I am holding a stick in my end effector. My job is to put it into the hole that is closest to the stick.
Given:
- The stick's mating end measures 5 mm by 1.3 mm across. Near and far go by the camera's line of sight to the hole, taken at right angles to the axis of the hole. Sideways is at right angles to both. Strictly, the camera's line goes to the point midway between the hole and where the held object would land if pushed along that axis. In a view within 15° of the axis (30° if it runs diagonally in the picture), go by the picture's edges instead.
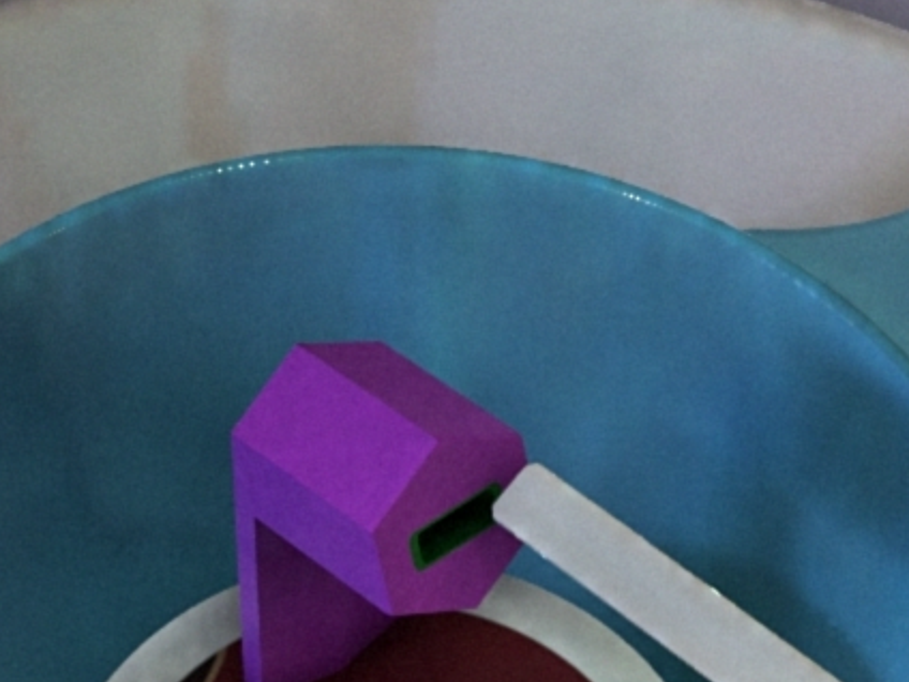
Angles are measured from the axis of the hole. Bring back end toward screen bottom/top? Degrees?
Toward screen top, 2°
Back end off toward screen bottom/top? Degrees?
Toward screen bottom, 2°
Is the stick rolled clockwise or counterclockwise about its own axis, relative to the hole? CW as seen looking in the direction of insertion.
Counterclockwise
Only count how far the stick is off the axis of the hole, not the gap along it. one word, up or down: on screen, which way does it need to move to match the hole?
down
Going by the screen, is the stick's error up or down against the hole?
The error is up on the screen.
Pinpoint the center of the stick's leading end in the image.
[514, 489]
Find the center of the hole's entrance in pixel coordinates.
[457, 526]
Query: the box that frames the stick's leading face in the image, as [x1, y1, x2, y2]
[486, 457, 541, 521]
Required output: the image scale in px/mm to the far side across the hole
10.0
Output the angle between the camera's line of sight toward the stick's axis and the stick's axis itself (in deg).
48
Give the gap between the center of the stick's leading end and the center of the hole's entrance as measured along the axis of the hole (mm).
3
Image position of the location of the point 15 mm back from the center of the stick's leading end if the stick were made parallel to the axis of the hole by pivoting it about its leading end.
[654, 585]
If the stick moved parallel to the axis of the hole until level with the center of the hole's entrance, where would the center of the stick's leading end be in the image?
[490, 473]
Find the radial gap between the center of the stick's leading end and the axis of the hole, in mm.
4
